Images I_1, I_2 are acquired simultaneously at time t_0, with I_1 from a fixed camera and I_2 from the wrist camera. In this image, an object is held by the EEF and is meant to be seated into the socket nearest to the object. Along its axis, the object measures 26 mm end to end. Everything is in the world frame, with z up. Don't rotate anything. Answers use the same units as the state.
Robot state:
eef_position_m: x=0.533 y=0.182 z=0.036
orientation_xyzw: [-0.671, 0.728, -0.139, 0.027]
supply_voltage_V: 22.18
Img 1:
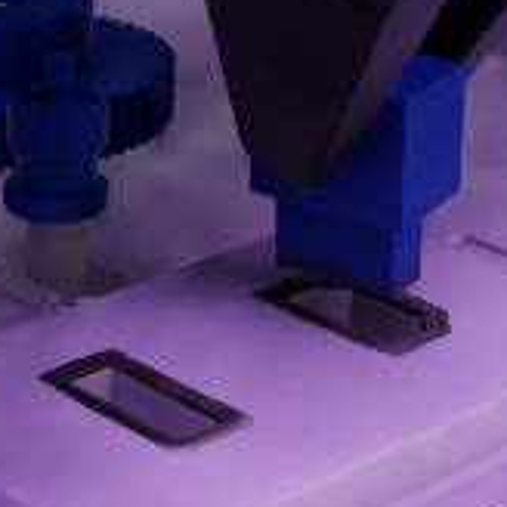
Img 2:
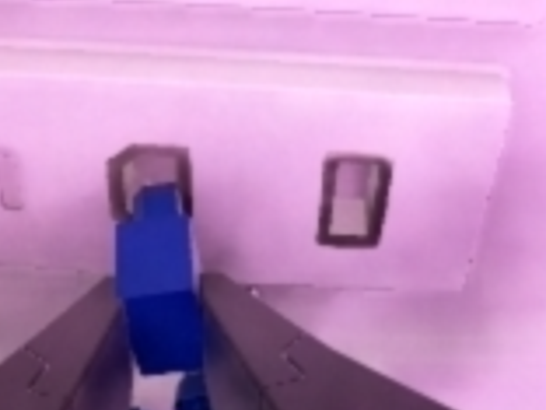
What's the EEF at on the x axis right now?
0.533 m
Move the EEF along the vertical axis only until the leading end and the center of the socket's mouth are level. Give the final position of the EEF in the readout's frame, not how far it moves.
x=0.533 y=0.182 z=0.030
